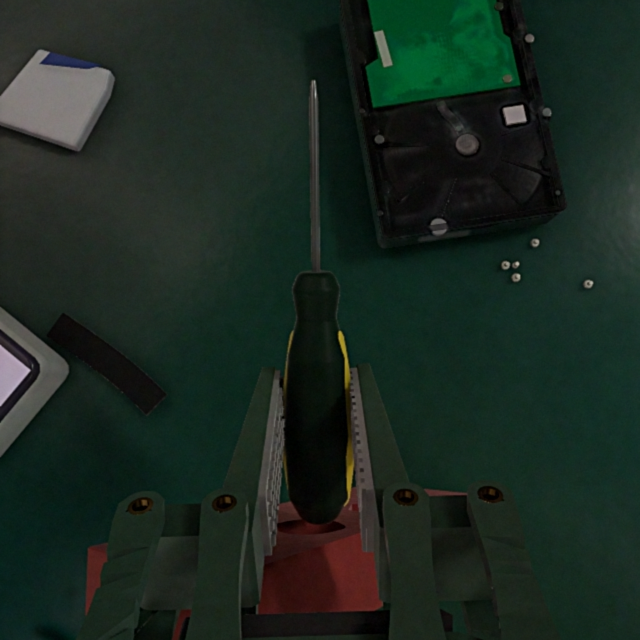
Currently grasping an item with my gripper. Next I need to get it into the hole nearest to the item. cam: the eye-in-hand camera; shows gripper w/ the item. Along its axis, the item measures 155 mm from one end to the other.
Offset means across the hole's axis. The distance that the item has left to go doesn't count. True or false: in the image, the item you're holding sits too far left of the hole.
False

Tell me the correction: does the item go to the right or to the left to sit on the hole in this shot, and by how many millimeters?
To the left, 4.0 millimeters

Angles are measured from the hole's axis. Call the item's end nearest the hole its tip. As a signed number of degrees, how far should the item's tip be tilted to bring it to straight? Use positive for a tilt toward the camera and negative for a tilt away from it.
+18°
